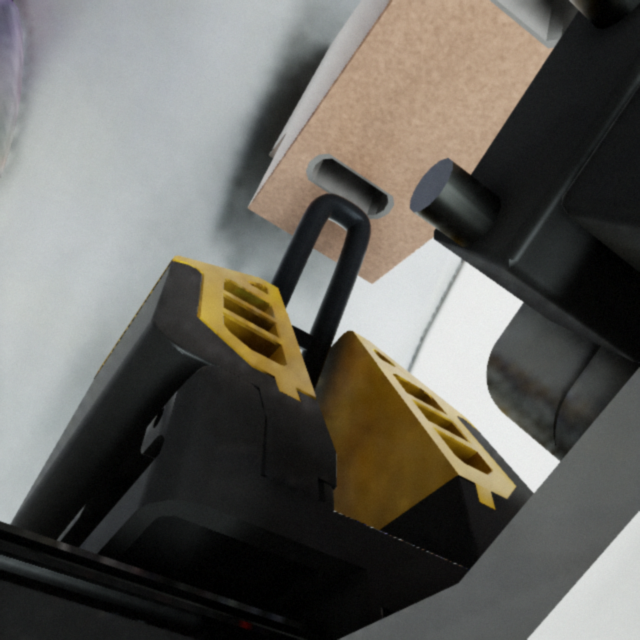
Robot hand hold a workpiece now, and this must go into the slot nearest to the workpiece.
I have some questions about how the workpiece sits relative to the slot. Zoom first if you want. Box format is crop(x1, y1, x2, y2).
crop(220, 70, 490, 340)
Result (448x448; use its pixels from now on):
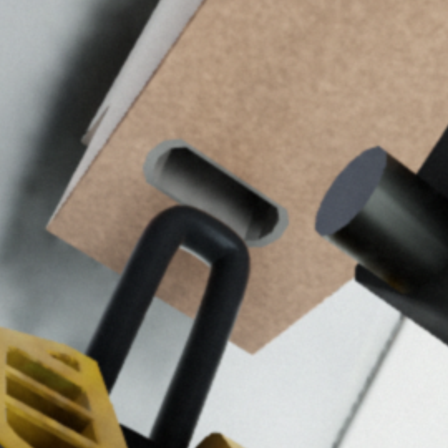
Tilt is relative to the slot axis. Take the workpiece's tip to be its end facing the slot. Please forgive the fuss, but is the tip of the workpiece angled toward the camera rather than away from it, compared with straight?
Yes
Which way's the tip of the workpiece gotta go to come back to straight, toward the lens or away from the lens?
Away
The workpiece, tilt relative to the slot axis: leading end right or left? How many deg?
right, 1 degree
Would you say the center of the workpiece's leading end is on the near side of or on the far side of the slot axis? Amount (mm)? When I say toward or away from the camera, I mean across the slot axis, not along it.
far side, 1.8 mm
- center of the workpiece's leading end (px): x=211, y=220
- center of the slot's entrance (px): x=215, y=195
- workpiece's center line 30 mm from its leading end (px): x=145, y=377
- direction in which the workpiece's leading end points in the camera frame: [0.36, -0.88, 0.32]
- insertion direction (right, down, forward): [0.29, -0.80, 0.52]
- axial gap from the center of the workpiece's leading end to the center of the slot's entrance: 3.8 mm
